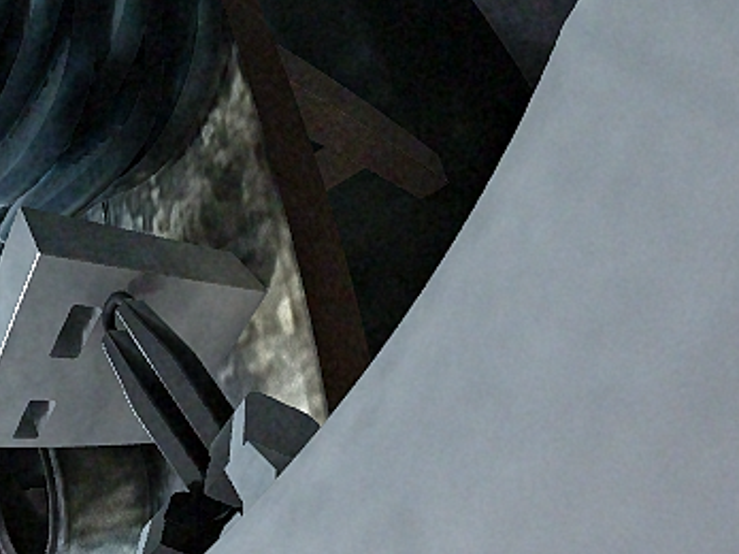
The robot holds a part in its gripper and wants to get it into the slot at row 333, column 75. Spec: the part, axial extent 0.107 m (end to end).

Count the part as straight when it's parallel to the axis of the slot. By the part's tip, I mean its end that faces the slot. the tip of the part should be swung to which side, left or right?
right
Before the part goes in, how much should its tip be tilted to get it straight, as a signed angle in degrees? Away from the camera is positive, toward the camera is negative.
+2°
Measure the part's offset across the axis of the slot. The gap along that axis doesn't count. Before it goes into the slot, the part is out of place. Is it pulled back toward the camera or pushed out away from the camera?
Pulled back
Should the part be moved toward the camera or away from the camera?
away from the camera
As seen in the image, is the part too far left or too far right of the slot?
Too far right
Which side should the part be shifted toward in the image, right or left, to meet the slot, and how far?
Left, 13.2 mm
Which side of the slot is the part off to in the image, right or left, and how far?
Right, 13.2 mm
